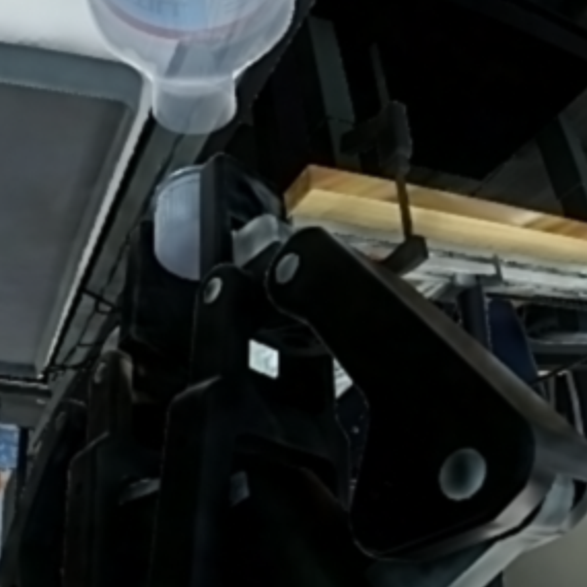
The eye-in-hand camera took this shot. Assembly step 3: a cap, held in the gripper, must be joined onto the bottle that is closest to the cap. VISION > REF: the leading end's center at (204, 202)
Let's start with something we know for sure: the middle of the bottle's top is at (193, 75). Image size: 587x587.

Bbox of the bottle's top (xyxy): [150, 46, 235, 102]
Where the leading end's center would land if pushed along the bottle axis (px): (200, 101)
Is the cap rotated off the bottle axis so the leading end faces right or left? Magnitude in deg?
0.8 deg left
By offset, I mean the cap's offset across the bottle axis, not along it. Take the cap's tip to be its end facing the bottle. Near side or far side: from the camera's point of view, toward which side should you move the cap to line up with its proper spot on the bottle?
Near side
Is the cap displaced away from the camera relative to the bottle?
Yes
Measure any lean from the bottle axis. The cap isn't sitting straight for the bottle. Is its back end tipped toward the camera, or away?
Toward
